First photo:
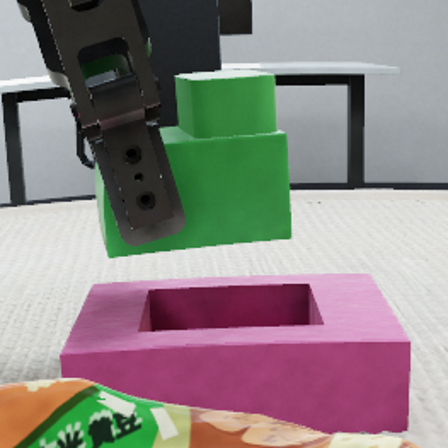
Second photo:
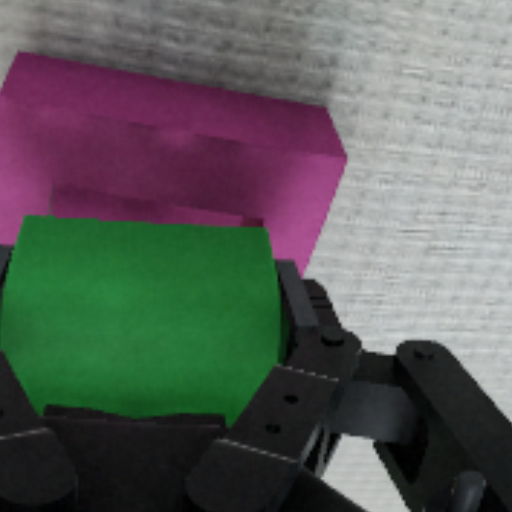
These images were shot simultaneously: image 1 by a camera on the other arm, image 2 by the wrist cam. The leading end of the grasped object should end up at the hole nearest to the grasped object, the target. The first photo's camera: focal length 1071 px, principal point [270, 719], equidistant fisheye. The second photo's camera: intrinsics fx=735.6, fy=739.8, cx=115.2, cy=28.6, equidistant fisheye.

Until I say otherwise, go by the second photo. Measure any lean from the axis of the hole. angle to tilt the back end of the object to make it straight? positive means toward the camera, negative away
-2°
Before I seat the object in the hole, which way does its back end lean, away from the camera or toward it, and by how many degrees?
Toward the camera, by 2 degrees.
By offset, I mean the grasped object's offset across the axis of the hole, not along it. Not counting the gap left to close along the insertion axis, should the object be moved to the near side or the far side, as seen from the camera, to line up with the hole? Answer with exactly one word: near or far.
far
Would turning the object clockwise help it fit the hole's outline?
Yes.
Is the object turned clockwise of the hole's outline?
No.
